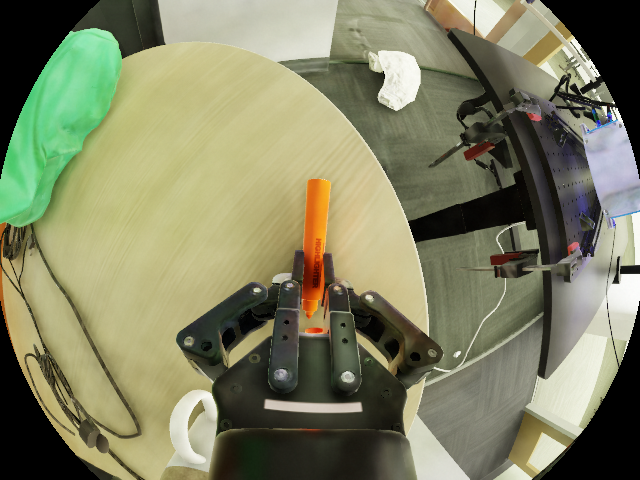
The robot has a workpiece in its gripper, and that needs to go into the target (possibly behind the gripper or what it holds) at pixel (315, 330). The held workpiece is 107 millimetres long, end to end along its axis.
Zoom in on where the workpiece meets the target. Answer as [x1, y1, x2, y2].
[270, 270, 370, 370]
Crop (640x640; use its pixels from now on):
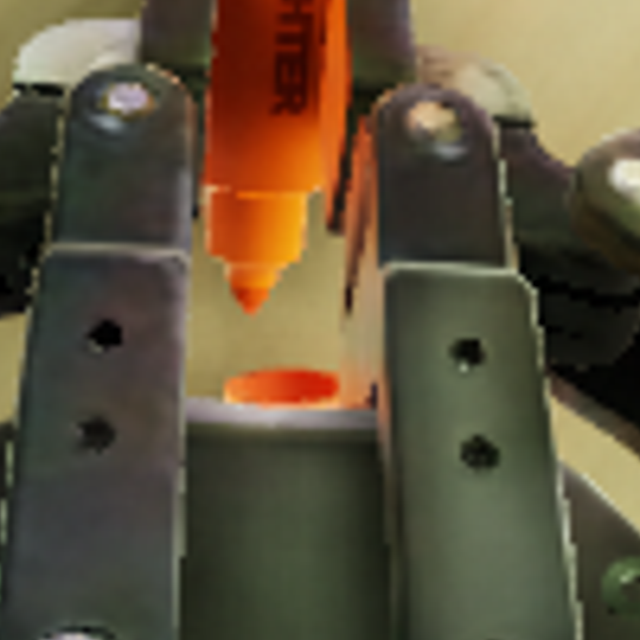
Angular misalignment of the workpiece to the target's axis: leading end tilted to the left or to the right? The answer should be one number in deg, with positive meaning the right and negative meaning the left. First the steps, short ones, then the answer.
Leading end at (248, 318)
30 mm back along its center line: (265, 80)
If it were straight, that would be at (243, 76)
The difference has a component of 22.0 px to the right
At about 8.45 px/mm, that's 22.0 / 8.45 = 2.6 mm
Its rear end leans asin(2.6 / 30) = 5° that way, so its leading end points to the left
Answer: -5
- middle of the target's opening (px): (289, 386)
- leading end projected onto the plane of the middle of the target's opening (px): (250, 387)
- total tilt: 7°
